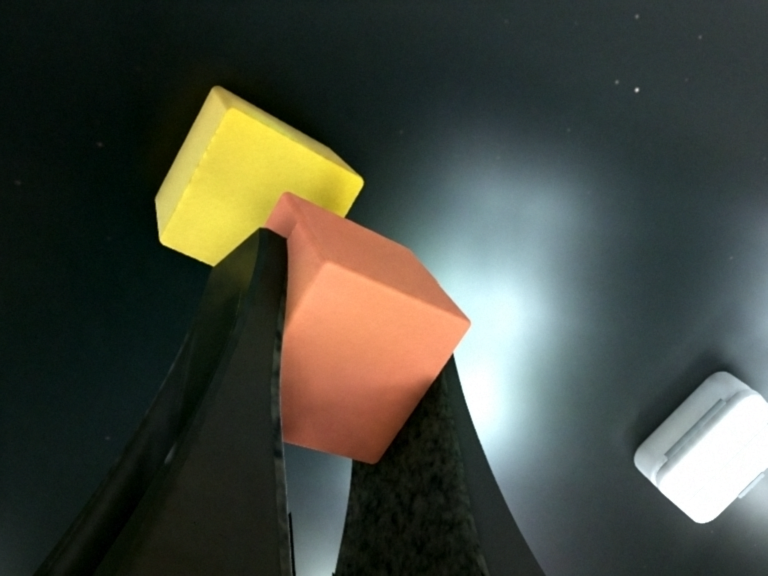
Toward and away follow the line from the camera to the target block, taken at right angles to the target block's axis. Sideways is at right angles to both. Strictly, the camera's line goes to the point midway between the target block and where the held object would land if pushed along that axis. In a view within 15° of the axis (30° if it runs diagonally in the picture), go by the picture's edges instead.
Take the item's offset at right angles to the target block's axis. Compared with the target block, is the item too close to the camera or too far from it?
Too far
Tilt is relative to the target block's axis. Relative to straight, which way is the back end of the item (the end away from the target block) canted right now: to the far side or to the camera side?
Far side
